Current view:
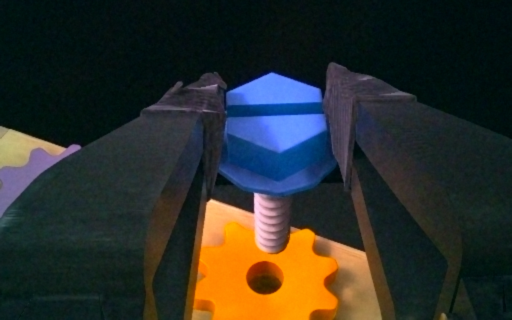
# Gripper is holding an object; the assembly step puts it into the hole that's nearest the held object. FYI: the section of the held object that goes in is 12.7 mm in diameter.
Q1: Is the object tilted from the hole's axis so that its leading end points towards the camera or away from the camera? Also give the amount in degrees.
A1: 0 degrees

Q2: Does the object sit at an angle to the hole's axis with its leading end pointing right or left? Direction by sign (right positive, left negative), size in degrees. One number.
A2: +1

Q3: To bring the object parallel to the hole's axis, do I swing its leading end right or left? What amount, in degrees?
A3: 1 degree left

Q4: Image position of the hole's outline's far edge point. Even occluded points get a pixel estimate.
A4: (265, 260)

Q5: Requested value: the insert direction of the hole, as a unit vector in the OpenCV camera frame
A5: [-0.01, 0.64, 0.77]

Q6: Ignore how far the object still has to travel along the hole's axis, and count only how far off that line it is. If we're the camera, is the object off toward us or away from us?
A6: toward us

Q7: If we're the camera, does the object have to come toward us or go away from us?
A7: away from us

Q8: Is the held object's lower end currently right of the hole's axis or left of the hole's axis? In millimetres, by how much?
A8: 2 mm right

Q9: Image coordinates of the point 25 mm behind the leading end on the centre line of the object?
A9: (273, 192)

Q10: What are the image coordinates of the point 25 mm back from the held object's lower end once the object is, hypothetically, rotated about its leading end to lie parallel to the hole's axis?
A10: (274, 192)

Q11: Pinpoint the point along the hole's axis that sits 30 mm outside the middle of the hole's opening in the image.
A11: (266, 231)

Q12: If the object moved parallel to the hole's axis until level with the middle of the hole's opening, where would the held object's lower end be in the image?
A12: (270, 285)

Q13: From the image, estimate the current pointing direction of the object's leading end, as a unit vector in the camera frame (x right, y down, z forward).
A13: [0.01, 0.64, 0.77]

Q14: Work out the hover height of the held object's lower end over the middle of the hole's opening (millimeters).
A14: 31

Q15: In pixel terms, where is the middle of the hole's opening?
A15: (265, 277)

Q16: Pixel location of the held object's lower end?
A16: (272, 239)
